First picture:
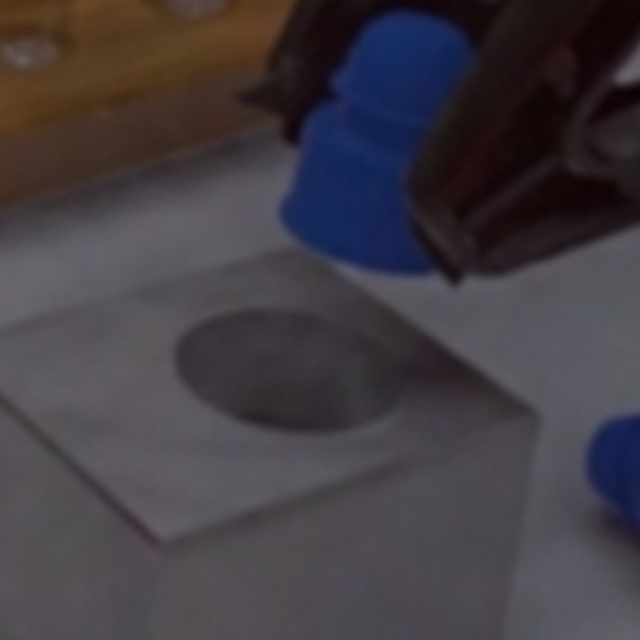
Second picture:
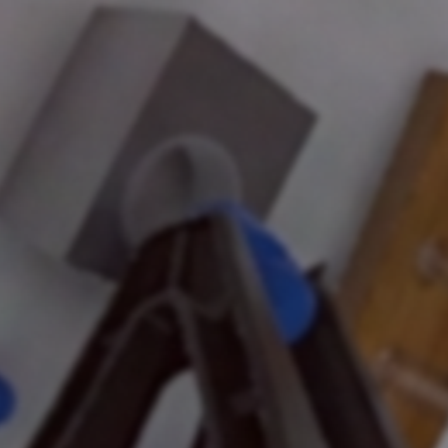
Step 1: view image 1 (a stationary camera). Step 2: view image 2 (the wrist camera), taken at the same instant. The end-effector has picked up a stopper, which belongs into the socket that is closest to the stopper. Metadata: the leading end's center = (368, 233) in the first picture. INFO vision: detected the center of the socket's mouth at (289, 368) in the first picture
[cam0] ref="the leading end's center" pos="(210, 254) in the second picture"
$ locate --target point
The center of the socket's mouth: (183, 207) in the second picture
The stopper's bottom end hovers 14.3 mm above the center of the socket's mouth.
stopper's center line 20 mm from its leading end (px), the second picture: (291, 319)
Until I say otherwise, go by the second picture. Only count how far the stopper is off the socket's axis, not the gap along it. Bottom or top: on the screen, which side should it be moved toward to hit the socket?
top
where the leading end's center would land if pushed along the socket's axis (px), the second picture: (157, 227)
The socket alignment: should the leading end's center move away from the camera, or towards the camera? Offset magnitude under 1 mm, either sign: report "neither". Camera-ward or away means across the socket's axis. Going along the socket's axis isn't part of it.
away
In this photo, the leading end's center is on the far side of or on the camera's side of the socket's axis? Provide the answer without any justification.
camera's side
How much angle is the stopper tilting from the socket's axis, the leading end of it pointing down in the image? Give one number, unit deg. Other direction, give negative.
-8
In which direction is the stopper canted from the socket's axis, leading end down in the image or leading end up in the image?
up
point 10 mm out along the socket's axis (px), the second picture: (220, 223)
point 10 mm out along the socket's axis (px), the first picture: (301, 273)
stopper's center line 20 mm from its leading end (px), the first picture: (424, 28)
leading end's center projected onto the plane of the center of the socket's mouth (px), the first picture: (349, 370)
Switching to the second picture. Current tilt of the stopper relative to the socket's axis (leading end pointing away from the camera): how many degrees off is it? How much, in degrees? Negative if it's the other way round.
1
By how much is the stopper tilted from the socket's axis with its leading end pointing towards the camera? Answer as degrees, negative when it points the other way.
-1
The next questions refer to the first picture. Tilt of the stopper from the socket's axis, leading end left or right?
left
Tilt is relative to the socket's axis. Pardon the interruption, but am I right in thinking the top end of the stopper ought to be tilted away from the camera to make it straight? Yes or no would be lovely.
No
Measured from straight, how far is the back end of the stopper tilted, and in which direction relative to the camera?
5°, away from the camera
